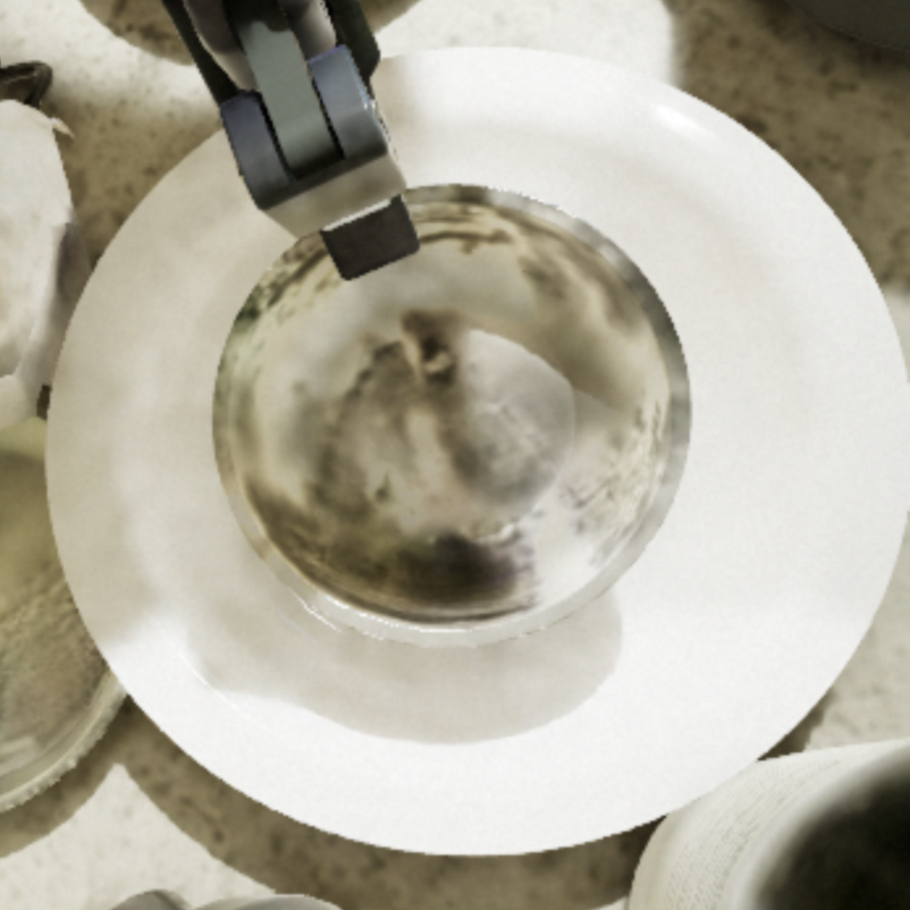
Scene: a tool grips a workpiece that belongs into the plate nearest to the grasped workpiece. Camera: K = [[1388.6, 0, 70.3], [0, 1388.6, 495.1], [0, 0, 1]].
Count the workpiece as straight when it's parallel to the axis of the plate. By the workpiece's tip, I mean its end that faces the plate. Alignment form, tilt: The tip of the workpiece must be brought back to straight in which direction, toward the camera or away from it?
The tip must be brought back 14° toward the camera.

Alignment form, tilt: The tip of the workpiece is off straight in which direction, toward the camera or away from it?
The tip is off straight by 14° away from the camera.

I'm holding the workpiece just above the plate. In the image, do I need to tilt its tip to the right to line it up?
No
